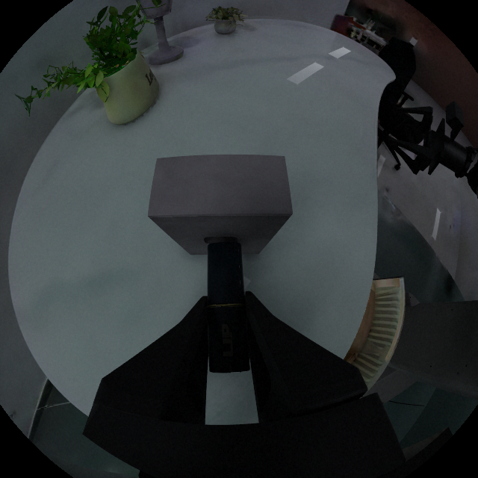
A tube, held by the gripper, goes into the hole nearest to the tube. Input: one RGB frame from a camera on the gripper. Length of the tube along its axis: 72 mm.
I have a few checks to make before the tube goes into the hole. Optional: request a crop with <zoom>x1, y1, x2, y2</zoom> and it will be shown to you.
<zoom>130, 200, 330, 400</zoom>
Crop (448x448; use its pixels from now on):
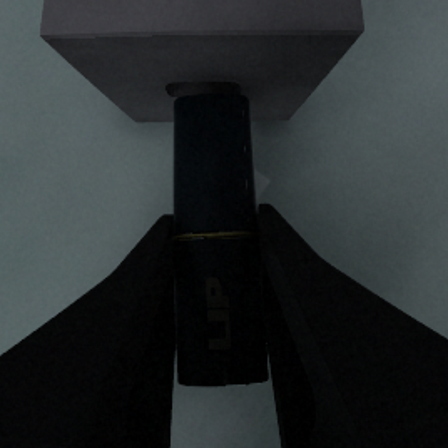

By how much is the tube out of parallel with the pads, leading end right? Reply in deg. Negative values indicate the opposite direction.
-1

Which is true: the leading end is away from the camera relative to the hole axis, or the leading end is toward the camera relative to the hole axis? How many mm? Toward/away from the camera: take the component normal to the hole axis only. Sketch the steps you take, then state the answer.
Leading end at [211, 108], hole at [203, 90]
Gap along the axis ≈ 6.4 mm
Pushed straight in, it lands at [211, 86]
Its miss has a component of 3.9 px toward the camera
Scale that way ≈ 0.82 px/mm
Offset = 3.9 / 0.82 = 4.8 mm
=> toward, 4.8 mm

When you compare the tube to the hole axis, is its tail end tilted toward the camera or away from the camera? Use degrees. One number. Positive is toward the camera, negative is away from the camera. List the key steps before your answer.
If it were straight, the tube would be seen about 79° from end-on
It's seen about 64° from end-on
Its tail end leans 79 - 64 = 15° toward the camera, so its leading end points away from the camera
=> 15

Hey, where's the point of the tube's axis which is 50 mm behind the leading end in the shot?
[218, 292]

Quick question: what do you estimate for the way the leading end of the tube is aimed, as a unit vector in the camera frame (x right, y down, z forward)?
[-0.06, -0.87, 0.48]

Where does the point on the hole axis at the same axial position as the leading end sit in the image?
[203, 111]
